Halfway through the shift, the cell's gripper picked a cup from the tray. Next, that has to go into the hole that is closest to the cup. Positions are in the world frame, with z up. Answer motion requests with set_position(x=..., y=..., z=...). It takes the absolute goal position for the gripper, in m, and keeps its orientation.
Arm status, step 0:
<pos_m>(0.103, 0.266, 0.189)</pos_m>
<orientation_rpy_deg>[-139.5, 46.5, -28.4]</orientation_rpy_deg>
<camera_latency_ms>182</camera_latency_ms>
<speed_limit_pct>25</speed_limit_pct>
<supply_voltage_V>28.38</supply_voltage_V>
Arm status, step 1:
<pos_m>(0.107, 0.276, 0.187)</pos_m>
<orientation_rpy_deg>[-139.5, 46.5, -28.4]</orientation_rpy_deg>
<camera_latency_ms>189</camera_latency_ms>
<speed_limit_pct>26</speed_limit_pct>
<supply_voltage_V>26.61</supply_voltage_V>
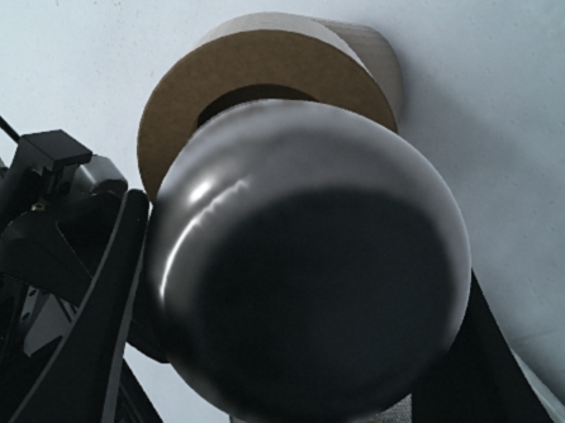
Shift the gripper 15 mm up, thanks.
set_position(x=0.107, y=0.276, z=0.202)
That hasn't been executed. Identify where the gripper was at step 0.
(0.103, 0.266, 0.189)
